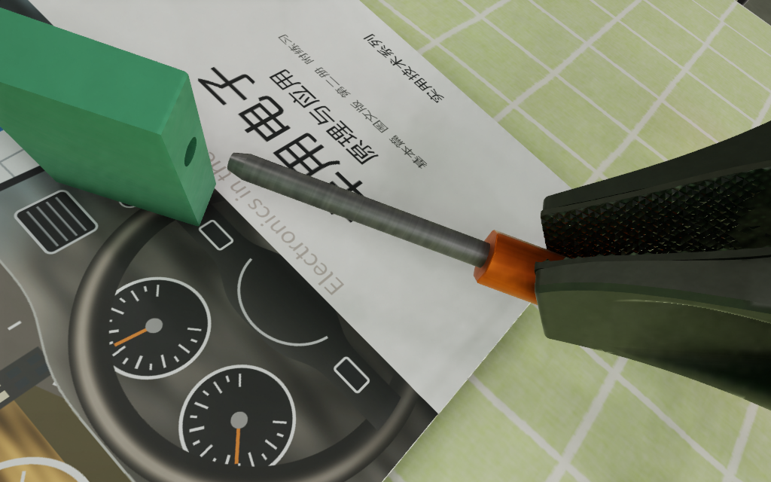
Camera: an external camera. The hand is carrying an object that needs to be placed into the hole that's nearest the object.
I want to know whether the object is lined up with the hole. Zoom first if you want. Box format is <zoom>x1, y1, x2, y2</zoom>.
<zoom>170, 70, 380, 280</zoom>
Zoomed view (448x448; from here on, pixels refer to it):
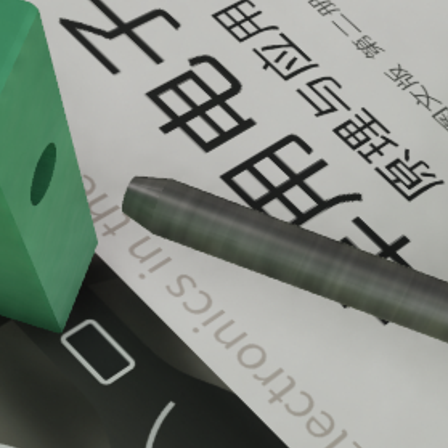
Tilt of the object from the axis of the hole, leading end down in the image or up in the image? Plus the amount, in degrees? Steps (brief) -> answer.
Leading end at (129, 194)
30 mm back along its center line: (405, 297)
If it were straight, that would be at (409, 285)
The difference has a component of 11.5 px down in the image
At about 9.57 px/mm, that's 11.5 / 9.57 = 1.2 mm
Its tail end leans asin(1.2 / 30) = 2° that way, so its leading end points up in the image
Final answer: up, 2°
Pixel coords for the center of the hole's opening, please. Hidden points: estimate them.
(43, 174)
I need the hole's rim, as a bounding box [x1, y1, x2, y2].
[30, 142, 56, 205]
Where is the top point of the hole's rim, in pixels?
(53, 142)
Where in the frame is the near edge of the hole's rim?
(34, 171)
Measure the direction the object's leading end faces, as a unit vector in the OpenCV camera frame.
[-0.94, -0.35, -0.07]
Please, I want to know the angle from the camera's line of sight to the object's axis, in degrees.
76°
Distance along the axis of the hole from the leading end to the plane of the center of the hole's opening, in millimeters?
9.1 mm
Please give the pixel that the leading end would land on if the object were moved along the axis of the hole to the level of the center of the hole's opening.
(42, 165)
